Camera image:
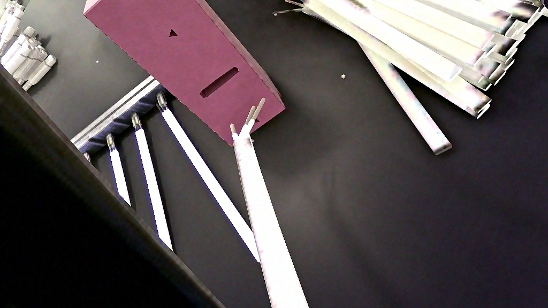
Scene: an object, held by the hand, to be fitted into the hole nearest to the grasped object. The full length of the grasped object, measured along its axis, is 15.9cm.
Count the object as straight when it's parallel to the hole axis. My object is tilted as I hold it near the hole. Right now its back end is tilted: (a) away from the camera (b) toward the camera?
b

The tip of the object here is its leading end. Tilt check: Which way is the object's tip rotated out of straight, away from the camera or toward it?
The tip is rotated 14° away from the camera.

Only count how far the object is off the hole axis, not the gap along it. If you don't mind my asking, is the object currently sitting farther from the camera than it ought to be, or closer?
farther

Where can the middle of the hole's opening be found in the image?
[219, 82]

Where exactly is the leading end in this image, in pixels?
[247, 112]

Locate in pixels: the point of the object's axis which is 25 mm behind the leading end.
[255, 131]

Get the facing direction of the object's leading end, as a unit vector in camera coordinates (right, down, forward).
[-0.21, -0.45, 0.87]

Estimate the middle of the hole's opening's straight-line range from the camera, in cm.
20.9 cm

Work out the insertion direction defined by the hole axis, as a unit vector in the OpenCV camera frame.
[-0.27, -0.64, 0.72]

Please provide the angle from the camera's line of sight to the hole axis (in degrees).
31

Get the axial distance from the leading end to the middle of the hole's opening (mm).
24.7

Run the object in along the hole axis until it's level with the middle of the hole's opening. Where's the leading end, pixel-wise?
[238, 87]
